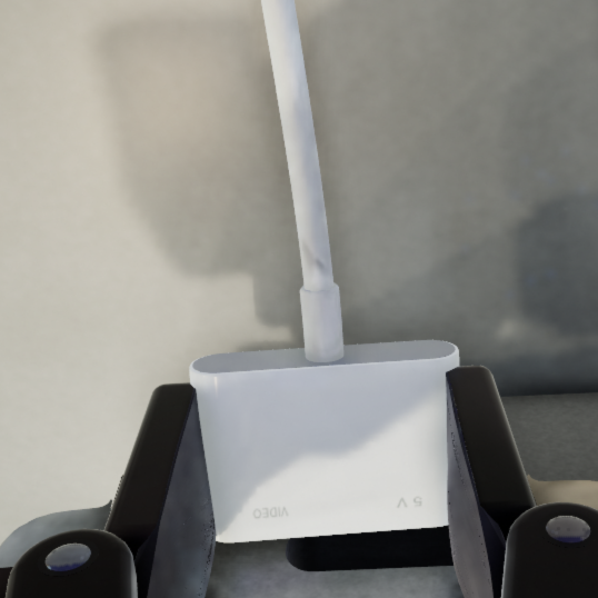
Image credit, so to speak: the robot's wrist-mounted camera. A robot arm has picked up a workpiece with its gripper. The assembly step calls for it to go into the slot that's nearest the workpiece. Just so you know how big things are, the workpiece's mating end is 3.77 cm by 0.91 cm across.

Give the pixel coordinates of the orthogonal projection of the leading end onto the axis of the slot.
x=414, y=516

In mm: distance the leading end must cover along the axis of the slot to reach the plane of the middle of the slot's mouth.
5 mm

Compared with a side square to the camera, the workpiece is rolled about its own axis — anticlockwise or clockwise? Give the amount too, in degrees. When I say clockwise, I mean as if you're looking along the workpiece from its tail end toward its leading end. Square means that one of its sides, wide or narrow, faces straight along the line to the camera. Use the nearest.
Anticlockwise, 1°

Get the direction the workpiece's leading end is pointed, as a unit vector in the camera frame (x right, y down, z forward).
[0.04, 0.96, 0.29]

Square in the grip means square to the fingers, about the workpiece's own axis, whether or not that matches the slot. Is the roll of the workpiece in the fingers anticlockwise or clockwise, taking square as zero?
Anticlockwise

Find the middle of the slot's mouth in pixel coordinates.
x=414, y=543

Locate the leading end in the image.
x=334, y=520

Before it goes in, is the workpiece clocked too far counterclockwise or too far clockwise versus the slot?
counterclockwise

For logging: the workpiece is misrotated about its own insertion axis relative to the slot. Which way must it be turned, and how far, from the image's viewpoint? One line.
clockwise 4 degrees

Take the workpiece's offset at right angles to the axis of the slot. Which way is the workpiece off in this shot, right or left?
It's off to the left.

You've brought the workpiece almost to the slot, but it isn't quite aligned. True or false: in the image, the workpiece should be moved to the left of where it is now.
False

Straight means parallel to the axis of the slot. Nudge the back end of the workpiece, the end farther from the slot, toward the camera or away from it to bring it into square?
Toward the camera

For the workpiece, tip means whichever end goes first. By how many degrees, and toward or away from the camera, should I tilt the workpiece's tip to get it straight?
10 degrees, away from the camera.

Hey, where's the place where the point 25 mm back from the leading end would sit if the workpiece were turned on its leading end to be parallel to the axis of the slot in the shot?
x=323, y=375

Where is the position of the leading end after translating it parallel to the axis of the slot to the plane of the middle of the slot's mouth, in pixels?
x=336, y=547

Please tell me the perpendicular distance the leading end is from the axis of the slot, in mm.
12 mm

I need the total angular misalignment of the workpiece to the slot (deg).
10°
